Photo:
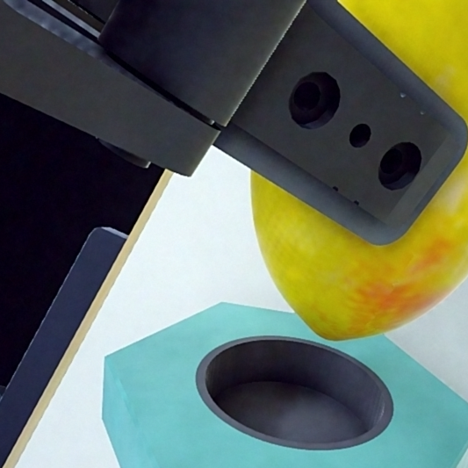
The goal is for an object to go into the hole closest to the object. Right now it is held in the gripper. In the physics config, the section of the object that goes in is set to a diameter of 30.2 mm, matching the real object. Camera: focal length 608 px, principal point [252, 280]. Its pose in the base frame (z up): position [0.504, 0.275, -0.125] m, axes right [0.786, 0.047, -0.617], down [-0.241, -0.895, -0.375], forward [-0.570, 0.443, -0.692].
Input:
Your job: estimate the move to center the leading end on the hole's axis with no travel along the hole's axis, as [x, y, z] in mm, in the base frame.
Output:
[0.1, -8.9, 10.8]
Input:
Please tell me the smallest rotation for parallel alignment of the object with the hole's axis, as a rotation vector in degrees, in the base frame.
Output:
[2, -4, 3]
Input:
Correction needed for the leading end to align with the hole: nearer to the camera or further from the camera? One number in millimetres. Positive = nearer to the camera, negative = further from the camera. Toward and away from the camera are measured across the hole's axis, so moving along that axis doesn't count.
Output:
13.2
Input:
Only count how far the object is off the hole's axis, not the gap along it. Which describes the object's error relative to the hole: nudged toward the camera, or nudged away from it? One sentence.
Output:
It's nudged away from the camera.
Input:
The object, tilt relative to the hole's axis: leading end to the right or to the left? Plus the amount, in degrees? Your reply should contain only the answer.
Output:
left, 6°
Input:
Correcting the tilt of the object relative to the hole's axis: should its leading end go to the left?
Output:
no
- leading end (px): [327, 337]
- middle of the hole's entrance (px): [294, 384]
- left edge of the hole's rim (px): [206, 365]
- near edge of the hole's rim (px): [281, 439]
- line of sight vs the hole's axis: 58°
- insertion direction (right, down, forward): [-0.13, 0.91, 0.39]
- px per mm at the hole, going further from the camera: 2.7
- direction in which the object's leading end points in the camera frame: [-0.23, 0.89, 0.39]
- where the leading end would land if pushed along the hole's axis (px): [322, 357]
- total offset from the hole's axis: 14.0 mm
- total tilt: 6°
